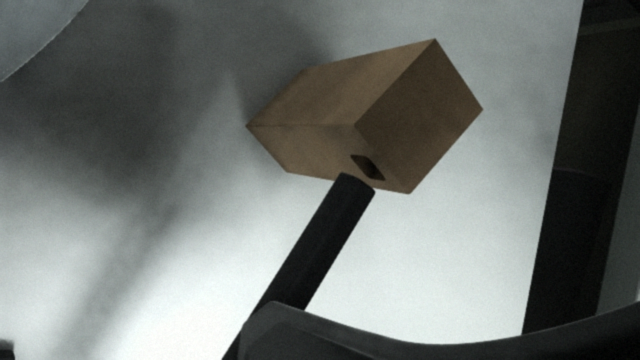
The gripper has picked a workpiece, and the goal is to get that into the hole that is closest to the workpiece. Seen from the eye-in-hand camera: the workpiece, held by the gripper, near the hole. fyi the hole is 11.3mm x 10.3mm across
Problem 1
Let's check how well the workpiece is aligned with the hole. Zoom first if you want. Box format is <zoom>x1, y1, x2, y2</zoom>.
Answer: <zoom>240, 90, 410, 260</zoom>
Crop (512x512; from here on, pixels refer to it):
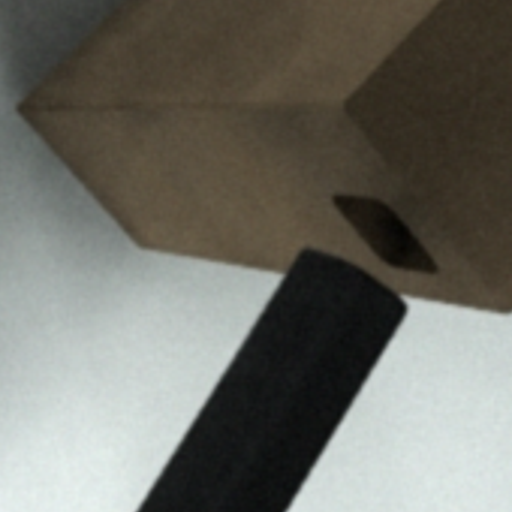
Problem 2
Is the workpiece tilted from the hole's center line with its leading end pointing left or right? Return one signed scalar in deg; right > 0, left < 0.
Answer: -10
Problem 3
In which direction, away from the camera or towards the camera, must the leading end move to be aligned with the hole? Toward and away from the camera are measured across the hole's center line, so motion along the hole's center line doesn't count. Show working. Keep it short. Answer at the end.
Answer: Leading end at [358, 273], hole at [384, 233]
Gap along the axis ≈ 6.4 mm
Pushed straight in, it lands at [402, 225]
Its miss has a component of 18.4 px towards the camera
Scale that way ≈ 3.51 px/mm
Offset = 18.4 / 3.51 = 5.2 mm
Final answer: away
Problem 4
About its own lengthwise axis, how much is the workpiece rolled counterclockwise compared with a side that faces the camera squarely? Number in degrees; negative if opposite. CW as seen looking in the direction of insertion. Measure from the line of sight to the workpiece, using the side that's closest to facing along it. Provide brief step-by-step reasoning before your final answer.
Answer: Across its leading end, its midline runs from [325, 249] to [390, 297]
Square to the camera, that would run from [317, 248] to [399, 299]
So it's rolled about 33° clockwise
Final answer: -33
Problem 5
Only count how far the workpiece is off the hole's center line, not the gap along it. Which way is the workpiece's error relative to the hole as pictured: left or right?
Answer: Right
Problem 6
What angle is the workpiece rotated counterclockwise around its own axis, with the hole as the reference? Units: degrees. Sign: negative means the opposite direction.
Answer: -5
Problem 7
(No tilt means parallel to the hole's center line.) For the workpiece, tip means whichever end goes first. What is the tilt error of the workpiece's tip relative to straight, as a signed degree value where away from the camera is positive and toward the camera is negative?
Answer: -10°
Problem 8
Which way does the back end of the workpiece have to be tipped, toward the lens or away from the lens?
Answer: Toward the lens
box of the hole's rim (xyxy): [325, 193, 446, 276]
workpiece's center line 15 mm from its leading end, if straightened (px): [252, 391]
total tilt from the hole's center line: 14°
